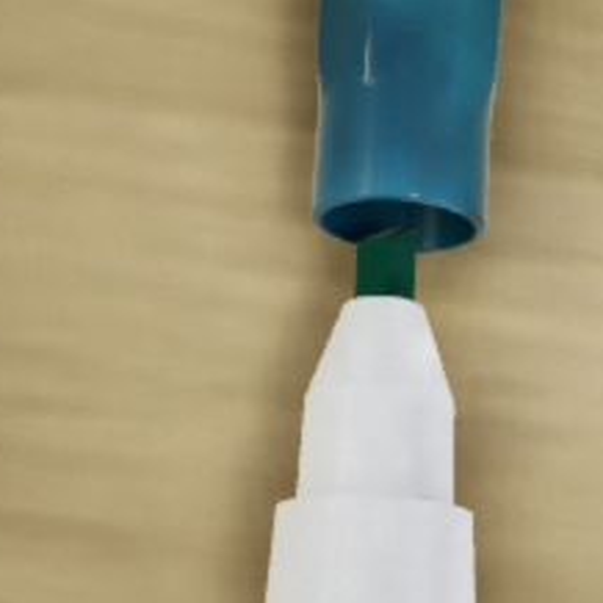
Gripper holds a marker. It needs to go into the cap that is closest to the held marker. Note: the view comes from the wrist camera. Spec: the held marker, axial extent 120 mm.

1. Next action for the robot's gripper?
It's lined up and straight, so guide it straight in.
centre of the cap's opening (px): (398, 226)
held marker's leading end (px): (394, 221)
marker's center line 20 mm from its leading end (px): (383, 458)
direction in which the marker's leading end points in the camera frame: [0.03, -0.99, 0.15]

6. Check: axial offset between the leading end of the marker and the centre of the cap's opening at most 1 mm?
yes
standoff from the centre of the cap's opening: 0.2 mm
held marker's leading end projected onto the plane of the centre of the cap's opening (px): (394, 219)
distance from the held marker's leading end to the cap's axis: 1.8 mm
